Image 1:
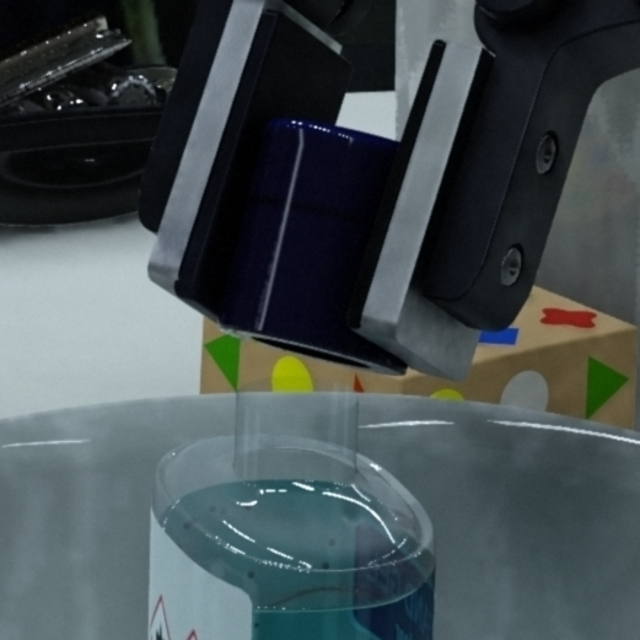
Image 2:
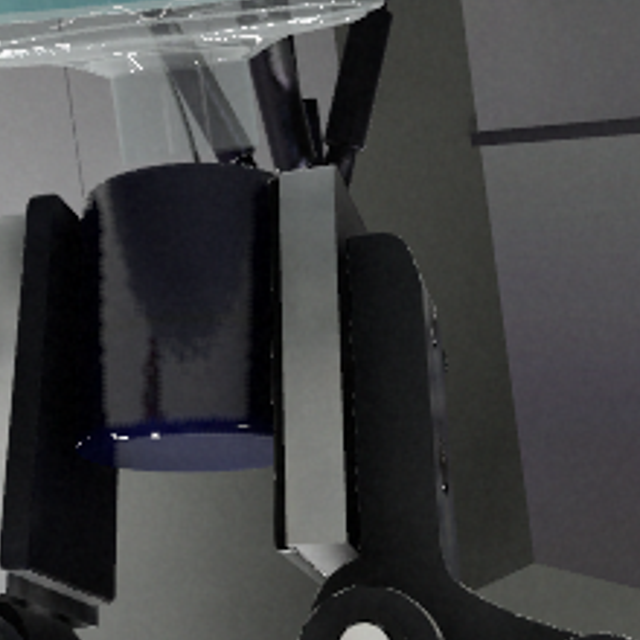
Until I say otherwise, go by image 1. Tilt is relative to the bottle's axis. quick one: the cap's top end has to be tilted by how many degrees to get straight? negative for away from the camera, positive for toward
+22°

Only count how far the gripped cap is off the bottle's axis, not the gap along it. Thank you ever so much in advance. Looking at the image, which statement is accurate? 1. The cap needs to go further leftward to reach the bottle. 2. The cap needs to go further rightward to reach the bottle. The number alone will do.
1

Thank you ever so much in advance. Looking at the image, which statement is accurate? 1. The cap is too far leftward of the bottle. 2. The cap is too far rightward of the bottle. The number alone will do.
2

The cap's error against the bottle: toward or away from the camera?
Away

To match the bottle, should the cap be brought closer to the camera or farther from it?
Closer

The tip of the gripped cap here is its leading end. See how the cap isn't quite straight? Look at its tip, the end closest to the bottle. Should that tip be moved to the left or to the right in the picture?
Right

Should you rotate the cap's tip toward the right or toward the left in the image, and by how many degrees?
Toward the right, 13°
